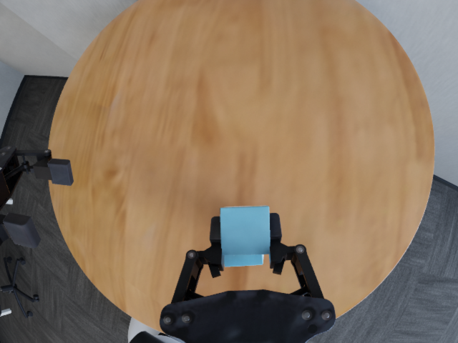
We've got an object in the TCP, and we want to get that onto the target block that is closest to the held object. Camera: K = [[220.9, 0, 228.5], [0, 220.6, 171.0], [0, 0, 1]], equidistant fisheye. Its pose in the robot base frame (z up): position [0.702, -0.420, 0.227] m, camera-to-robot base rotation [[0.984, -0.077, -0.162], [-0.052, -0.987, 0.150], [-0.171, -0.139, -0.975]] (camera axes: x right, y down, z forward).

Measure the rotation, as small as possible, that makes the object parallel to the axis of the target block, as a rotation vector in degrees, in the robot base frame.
[0, -4, 0]
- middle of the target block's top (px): [241, 247]
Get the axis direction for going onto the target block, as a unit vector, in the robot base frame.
[0.00, 0.00, -1.00]
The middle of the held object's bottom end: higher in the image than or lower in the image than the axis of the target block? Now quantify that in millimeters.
17 mm higher
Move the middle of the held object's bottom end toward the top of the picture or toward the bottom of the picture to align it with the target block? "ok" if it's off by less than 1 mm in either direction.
down
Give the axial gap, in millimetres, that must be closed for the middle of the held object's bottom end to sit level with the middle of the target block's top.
Can't tell exactly when looking along the axis: roughly 0 to 13 mm. A side view would help.
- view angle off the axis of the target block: 13°
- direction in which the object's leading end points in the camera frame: [0.10, 0.14, 0.99]
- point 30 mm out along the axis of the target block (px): [236, 256]
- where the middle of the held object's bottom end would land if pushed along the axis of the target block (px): [246, 225]
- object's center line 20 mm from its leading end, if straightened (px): [243, 229]
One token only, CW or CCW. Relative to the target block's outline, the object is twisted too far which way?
CW
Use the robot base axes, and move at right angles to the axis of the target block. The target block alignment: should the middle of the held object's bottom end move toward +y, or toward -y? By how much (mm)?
17 mm -y
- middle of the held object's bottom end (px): [246, 226]
